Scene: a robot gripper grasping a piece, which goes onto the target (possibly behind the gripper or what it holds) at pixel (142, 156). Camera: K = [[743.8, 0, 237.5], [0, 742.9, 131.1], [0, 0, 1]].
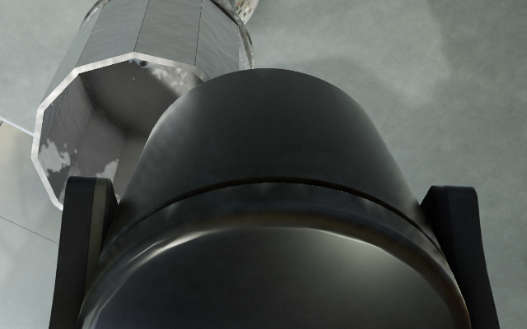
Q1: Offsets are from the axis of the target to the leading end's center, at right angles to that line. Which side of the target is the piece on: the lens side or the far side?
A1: the lens side

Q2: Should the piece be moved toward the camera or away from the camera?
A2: away from the camera

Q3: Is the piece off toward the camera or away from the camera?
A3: toward the camera

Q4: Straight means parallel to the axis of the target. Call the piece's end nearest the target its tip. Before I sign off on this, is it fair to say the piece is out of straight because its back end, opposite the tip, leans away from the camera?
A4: Yes

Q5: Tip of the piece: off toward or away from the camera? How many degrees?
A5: Toward, 3°

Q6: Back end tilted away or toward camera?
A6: away

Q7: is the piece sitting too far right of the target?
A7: yes

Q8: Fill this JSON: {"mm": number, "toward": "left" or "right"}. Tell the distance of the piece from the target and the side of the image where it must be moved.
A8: {"mm": 26, "toward": "left"}
